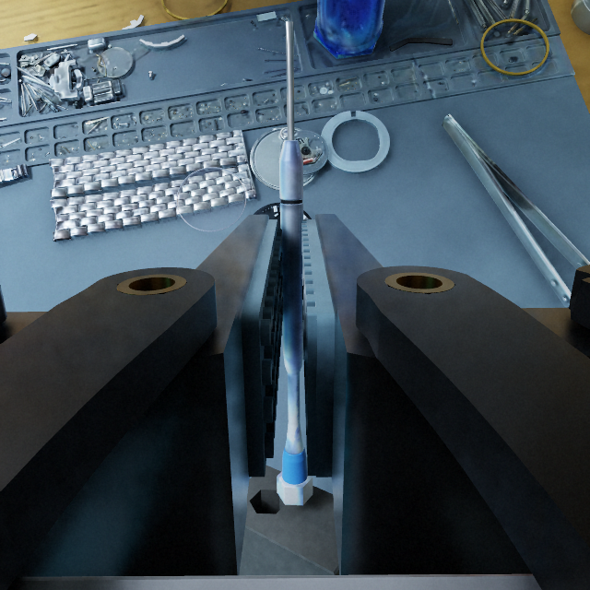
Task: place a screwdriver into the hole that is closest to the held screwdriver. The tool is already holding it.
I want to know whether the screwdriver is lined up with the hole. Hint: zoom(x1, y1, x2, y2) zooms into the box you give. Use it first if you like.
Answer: zoom(220, 370, 410, 560)
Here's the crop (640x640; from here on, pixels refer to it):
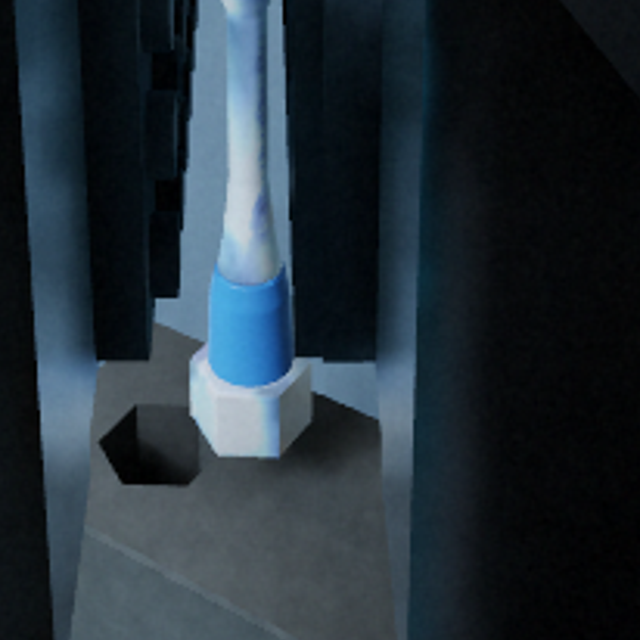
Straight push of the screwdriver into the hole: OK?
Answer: Not yet. Shift the screwdriver 7.4 mm left and 3.1 mm farther from the camera. Then slide it straight in.
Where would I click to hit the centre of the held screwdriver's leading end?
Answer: (251, 421)
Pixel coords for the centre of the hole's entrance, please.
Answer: (161, 444)
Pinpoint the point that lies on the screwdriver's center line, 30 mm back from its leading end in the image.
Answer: (247, 88)
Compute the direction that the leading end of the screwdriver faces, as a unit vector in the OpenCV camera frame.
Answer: [0.01, 0.95, 0.32]
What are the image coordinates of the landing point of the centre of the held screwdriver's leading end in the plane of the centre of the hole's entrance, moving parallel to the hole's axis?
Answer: (252, 467)
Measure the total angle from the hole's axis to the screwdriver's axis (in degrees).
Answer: 1°
